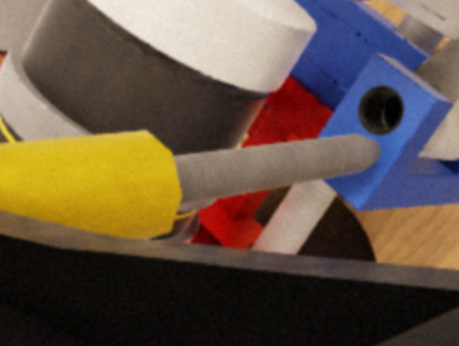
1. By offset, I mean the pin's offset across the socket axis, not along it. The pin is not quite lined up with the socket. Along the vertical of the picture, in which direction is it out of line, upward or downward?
Downward
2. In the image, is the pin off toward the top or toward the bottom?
Bottom
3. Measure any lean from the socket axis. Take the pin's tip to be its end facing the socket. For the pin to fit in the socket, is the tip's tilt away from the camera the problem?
No
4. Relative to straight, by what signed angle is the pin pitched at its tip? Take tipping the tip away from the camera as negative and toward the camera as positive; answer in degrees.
+10.6°
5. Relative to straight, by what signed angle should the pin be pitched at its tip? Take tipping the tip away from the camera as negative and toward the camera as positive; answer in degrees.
-10.6°
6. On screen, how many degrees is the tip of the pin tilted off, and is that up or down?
8.3°, up
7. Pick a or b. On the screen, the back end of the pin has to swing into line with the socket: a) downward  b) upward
b
